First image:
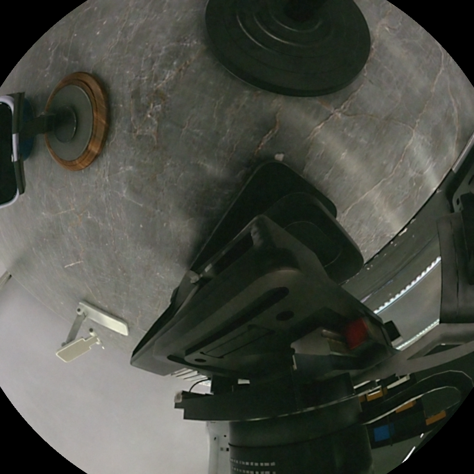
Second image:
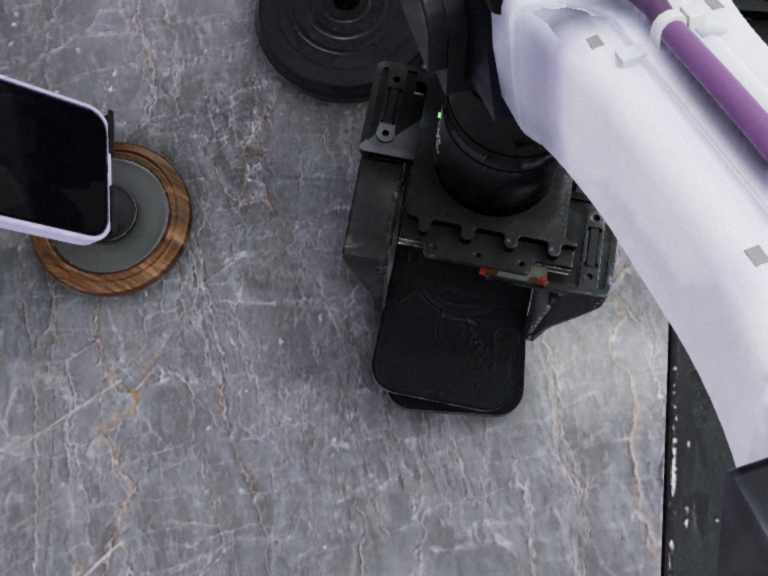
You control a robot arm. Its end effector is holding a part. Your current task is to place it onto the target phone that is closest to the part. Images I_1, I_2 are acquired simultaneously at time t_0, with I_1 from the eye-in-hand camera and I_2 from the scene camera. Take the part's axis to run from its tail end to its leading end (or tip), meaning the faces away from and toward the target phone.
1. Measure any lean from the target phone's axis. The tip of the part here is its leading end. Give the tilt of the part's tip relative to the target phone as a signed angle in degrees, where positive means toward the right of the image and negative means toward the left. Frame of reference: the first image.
+2.8°
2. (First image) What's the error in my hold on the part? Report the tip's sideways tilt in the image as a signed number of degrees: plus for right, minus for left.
2.8°
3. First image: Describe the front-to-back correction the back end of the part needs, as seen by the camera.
Leaning toward the camera
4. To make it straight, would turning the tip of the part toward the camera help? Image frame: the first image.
No
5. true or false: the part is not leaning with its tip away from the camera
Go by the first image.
true
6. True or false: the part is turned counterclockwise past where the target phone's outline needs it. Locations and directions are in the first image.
False
